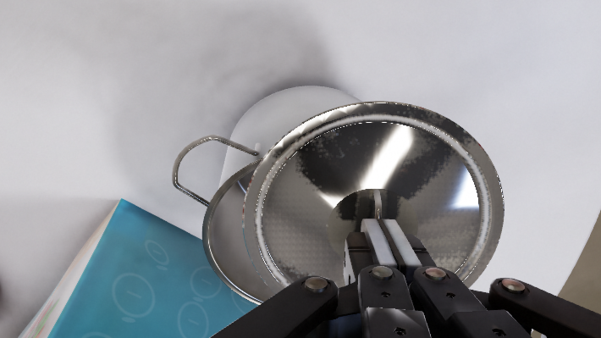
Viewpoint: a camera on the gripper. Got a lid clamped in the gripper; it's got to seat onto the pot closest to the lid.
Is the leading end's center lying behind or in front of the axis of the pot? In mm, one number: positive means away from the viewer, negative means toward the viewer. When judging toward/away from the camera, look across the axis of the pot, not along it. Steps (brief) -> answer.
Leading end at [371, 222], pot at [314, 242]
Gap along the axis ≈ 11.1 mm
Pushed straight on, it lands at [367, 205]
Its miss has a component of 30.6 px toward the viewer
Scale that way ≈ 1.8 px/mm
Offset = 30.6 / 1.8 = 17.0 mm
Answer: -17.0

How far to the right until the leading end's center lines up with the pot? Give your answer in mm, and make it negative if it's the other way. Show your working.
Leading end at [371, 222], pot at [314, 242]
Gap along the axis ≈ 11.1 mm
Pushed straight on, it lands at [367, 205]
Its miss has a component of 57.2 px to the right
Scale that way ≈ 2.37 px/mm
Offset = 57.2 / 2.37 = 24.1 mm
Answer: -24.1

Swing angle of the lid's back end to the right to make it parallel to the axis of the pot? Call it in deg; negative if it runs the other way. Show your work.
Leading end at [371, 222]
10 mm back along its center line: [374, 236]
If it were straight, that would be at [374, 240]
The difference has a component of 0.5 px to the left
At about 2.7 px/mm, that's 0.5 / 2.7 = 0.2 mm
Its back end leans asin(0.2 / 10) = 1° that way, so its leading end points to the right
Answer: 1

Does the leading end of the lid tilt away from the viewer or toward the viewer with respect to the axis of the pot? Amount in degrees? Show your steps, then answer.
Leading end at [371, 222]
10 mm back along its center line: [374, 236]
If it were straight, that would be at [374, 240]
The difference has a component of 3.6 px toward the viewer
At about 1.99 px/mm, that's 3.6 / 1.99 = 1.8 mm
Its back end leans asin(1.8 / 10) = 10° that way, so its leading end points away from the viewer
Answer: Away, 10°
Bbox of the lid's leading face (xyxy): [259, 116, 484, 310]
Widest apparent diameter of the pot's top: 224 px
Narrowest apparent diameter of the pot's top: 167 px
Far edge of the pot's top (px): [327, 314]
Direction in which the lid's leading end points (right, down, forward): [0.02, -0.39, 0.92]
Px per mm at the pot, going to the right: 2.3
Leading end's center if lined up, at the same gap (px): [315, 261]
